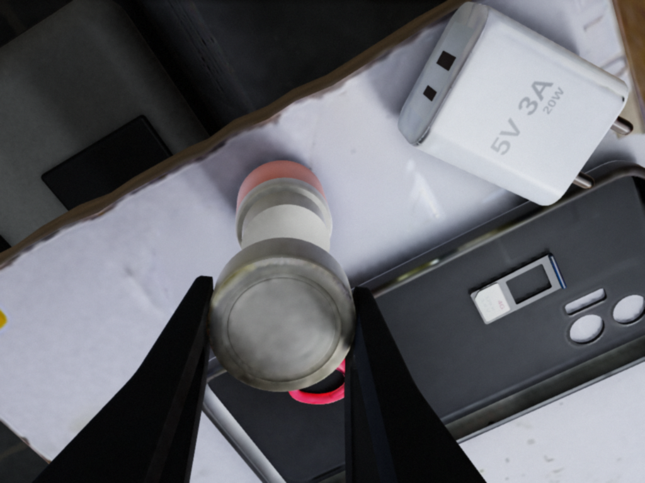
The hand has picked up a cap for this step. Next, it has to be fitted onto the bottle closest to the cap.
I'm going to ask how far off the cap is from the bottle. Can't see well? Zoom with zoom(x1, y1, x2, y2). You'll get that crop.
zoom(160, 120, 410, 370)
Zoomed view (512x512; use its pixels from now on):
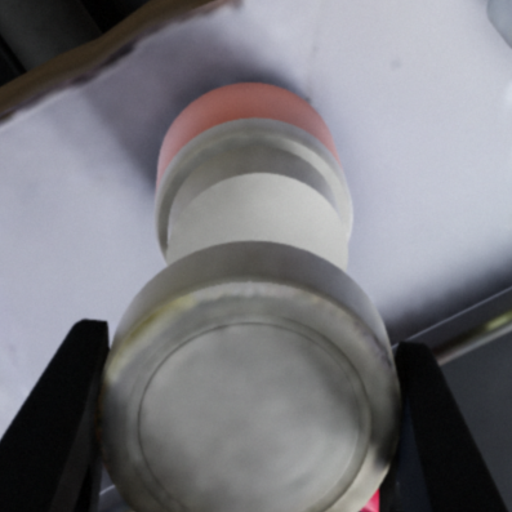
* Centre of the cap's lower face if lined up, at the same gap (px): [268, 376]
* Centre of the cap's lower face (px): [251, 375]
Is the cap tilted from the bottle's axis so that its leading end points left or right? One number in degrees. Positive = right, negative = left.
3
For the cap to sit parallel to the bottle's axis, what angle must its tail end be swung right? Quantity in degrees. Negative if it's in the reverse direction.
3
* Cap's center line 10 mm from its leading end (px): [248, 419]
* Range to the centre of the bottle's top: 16.0 cm
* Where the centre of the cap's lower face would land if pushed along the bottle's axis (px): [244, 258]
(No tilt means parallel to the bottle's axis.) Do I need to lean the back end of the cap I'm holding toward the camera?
No.
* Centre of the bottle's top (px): [258, 259]
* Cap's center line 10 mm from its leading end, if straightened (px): [254, 427]
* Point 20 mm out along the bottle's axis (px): [264, 335]
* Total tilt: 7°
